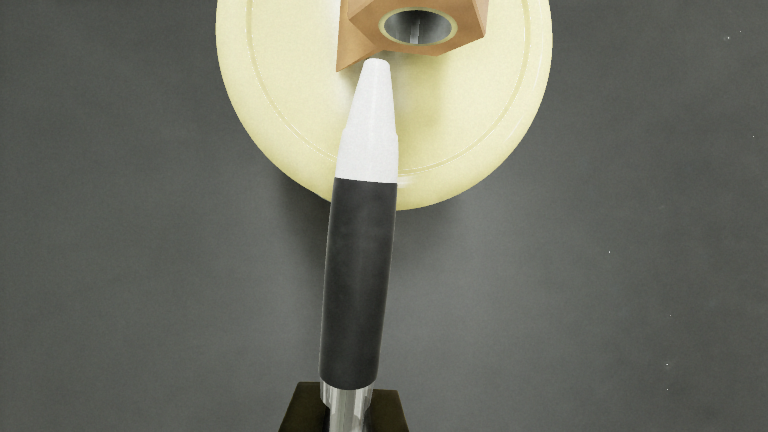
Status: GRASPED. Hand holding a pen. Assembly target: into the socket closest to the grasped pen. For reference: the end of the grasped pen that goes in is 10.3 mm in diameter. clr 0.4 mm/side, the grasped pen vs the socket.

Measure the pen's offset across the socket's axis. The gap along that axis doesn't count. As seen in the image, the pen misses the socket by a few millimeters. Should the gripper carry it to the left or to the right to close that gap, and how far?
To the right, 6.1 mm
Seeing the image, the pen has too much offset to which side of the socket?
The left
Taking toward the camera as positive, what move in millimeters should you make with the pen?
-2.7 mm
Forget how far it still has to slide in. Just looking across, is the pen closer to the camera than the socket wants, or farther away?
closer
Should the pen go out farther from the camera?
Yes
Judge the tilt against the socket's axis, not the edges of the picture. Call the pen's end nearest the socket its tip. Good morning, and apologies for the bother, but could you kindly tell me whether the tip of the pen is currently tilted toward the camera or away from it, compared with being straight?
Toward
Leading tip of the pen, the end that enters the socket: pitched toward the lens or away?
Toward the lens
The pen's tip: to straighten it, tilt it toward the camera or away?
Away, by 4.3°.
